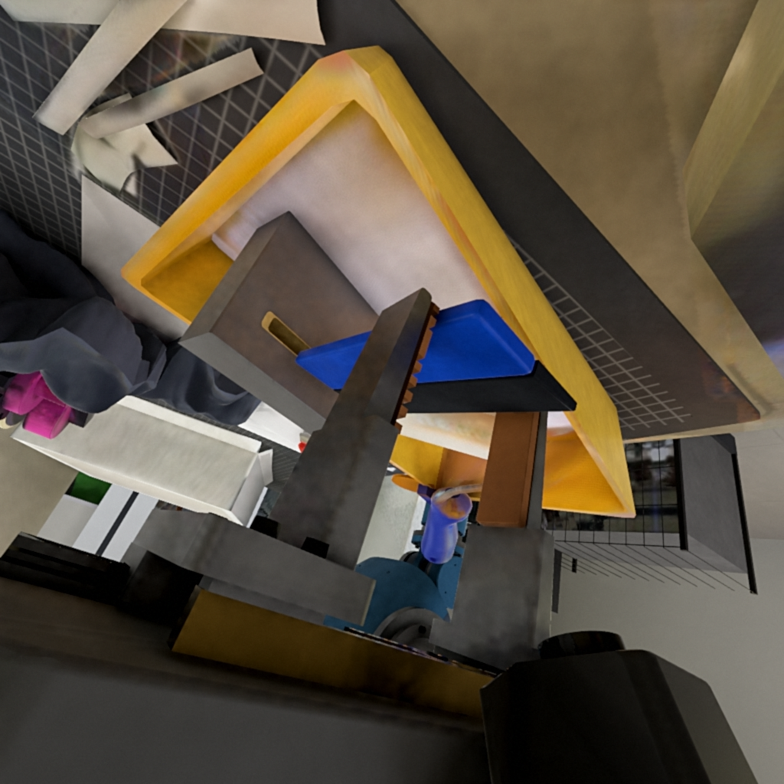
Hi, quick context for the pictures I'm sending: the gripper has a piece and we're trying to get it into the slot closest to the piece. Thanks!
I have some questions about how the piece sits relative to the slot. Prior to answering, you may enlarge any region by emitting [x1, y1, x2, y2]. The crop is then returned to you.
[150, 100, 620, 570]
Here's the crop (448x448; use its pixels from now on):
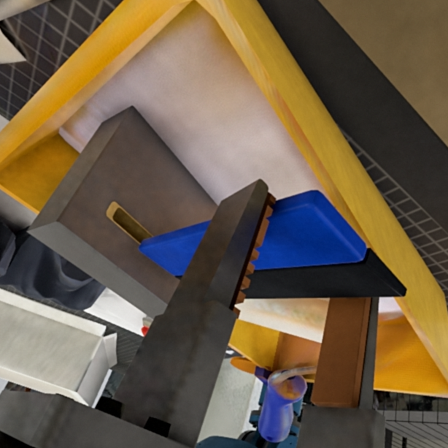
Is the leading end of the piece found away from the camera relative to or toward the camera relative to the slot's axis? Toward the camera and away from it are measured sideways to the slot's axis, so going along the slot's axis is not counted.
away
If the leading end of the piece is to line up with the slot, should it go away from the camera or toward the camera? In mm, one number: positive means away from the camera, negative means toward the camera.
-3.4
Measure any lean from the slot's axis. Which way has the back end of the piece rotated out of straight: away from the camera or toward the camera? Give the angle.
Toward the camera, 14°
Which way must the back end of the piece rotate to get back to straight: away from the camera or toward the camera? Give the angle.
Away from the camera, 14°
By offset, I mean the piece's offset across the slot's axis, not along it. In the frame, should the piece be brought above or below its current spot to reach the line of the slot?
Above
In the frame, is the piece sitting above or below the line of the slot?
Below
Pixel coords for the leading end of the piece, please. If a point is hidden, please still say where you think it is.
[178, 273]
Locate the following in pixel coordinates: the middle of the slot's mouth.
[153, 246]
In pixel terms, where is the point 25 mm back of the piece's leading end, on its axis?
[209, 270]
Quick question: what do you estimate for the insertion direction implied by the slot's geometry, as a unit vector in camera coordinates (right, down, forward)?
[-0.79, 0.07, 0.61]
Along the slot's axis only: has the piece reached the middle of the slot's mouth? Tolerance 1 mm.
no
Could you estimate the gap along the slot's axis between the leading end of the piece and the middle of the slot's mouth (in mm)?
10.6
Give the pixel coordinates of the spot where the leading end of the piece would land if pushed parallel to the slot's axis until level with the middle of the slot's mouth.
[163, 275]
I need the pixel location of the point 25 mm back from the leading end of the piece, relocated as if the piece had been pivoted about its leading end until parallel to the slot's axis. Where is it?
[219, 268]
